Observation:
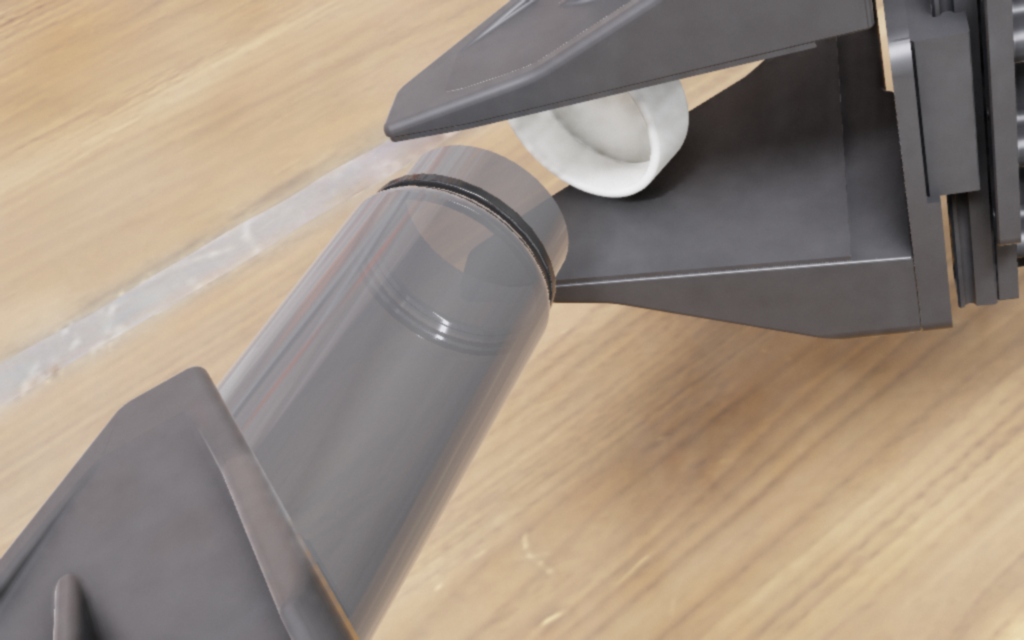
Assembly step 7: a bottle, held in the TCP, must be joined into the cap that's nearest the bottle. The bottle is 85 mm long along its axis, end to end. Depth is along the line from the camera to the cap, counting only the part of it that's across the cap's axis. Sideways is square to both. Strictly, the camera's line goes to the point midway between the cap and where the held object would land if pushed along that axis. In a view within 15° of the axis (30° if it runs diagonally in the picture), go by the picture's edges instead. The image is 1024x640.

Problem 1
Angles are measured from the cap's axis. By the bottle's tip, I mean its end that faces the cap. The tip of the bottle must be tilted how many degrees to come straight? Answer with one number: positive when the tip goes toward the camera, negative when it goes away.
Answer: +12°

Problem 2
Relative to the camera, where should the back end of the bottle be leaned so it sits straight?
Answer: Away from the camera

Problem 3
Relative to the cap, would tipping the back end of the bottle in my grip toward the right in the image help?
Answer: No

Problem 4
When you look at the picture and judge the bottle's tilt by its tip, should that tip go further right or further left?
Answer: The tip should go further right.

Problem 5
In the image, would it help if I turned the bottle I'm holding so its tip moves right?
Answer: Yes

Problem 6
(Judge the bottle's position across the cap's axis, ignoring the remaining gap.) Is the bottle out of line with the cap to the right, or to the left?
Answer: right

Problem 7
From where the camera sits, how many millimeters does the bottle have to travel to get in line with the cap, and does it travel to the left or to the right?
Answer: 0.8 mm, to the left

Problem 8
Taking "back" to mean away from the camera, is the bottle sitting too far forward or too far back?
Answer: too far forward

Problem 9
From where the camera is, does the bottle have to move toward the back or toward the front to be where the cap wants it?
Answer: back
